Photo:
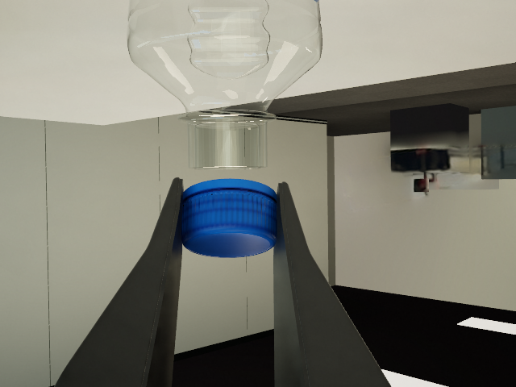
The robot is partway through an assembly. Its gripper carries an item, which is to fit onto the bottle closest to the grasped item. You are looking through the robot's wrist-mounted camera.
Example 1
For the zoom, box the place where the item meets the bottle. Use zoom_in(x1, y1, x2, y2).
zoom_in(150, 110, 310, 270)
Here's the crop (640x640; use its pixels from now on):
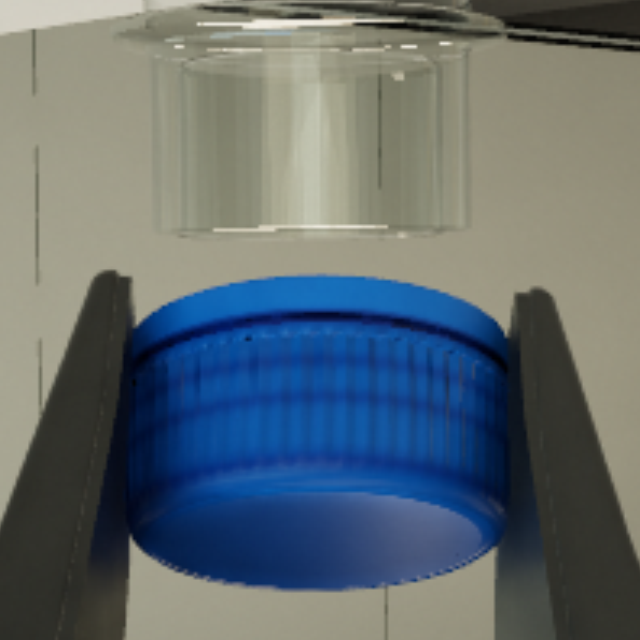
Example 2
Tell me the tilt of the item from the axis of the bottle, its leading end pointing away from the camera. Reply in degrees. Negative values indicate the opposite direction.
23.9
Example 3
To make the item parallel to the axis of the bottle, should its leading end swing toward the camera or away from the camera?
Toward
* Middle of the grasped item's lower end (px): (318, 353)
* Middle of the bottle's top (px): (311, 235)
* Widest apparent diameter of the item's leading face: 384 px
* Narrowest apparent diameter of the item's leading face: 146 px
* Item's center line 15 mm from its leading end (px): (319, 524)
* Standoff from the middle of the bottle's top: 10 mm
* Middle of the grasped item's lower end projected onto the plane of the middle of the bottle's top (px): (316, 235)
